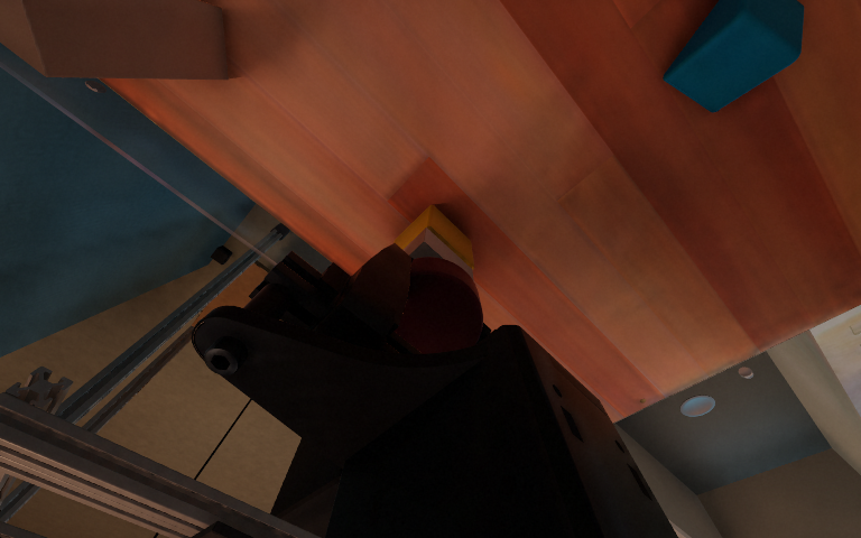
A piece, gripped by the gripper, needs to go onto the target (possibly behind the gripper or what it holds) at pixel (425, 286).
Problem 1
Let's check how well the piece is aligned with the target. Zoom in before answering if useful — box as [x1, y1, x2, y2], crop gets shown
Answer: [320, 180, 520, 380]
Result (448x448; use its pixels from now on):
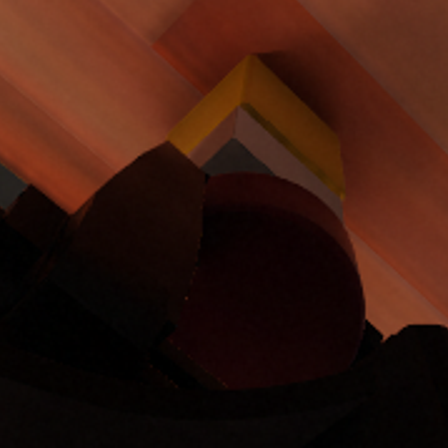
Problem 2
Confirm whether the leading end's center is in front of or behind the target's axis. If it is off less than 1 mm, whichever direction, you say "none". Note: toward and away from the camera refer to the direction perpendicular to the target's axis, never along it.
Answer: Behind
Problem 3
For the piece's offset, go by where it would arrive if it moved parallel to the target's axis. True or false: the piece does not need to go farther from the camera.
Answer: True
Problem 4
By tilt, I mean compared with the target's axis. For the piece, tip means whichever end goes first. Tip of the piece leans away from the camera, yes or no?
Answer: Yes
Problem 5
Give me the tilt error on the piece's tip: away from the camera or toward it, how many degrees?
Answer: Away from the camera, 9°
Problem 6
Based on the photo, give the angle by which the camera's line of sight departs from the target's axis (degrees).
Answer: 32
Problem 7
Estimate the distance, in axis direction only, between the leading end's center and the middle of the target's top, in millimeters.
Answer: 8.3
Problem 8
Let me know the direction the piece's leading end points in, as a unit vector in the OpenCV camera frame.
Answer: [-0.05, -0.35, 0.93]
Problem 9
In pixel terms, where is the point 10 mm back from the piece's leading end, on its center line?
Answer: (244, 306)
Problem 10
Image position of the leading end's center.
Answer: (241, 278)
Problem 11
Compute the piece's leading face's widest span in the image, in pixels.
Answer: 229
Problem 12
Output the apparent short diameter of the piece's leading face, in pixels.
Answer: 205
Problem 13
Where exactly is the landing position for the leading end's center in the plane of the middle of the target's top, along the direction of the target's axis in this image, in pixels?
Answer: (244, 252)
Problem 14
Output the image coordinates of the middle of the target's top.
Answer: (236, 237)
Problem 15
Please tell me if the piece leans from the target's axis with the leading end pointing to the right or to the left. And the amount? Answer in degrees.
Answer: 5 degrees left
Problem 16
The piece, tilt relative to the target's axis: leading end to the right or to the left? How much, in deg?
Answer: 5 degrees left
